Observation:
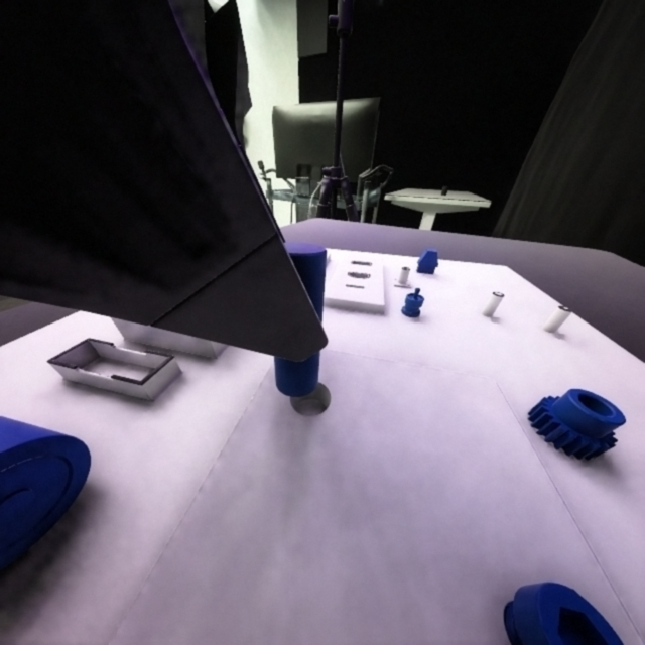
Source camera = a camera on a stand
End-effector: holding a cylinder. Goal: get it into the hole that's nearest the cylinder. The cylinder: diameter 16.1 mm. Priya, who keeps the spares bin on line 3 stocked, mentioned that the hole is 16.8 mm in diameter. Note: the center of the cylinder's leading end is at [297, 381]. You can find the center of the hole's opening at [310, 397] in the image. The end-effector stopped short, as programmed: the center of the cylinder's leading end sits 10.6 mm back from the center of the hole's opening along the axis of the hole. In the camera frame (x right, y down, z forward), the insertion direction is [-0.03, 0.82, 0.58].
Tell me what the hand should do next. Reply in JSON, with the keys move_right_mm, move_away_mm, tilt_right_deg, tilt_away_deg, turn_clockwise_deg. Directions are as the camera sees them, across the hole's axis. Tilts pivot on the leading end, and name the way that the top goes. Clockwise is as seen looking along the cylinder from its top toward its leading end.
{"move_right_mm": 5.1, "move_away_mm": 0.1, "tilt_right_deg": -2, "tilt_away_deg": -5, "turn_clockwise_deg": 0}
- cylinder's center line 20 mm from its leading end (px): [297, 337]
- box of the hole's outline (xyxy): [290, 380, 330, 416]
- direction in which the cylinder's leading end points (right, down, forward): [-0.06, 0.87, 0.49]
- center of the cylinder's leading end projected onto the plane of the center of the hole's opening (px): [298, 398]
